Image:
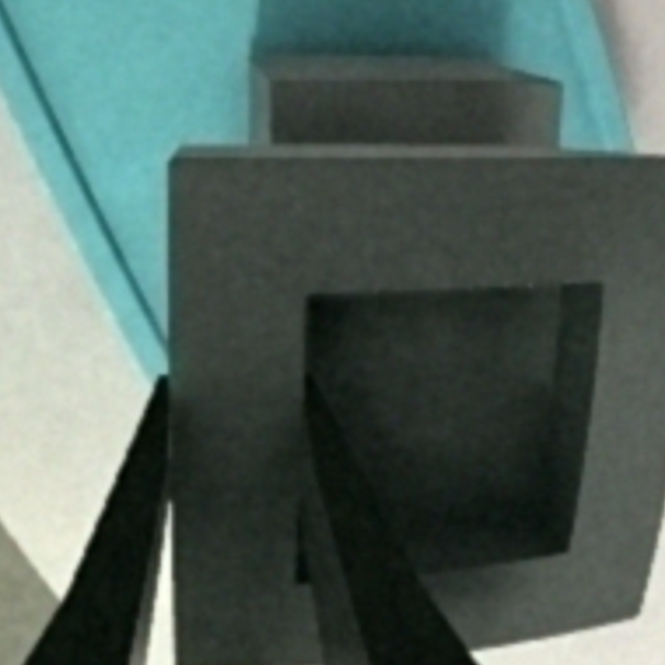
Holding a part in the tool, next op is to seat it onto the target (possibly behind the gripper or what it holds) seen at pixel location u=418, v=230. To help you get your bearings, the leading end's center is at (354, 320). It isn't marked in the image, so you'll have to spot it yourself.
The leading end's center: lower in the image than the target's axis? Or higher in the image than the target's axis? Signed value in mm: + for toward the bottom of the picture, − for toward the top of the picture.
12.8
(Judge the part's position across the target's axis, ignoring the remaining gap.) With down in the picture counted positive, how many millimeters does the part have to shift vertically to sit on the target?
-12.8 mm
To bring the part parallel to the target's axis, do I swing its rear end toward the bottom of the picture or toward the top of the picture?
down
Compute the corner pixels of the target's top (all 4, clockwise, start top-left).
(269, 78), (565, 80), (535, 354), (265, 372)
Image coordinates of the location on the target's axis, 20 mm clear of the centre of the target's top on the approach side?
(438, 252)
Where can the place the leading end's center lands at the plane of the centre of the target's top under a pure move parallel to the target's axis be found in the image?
(331, 273)
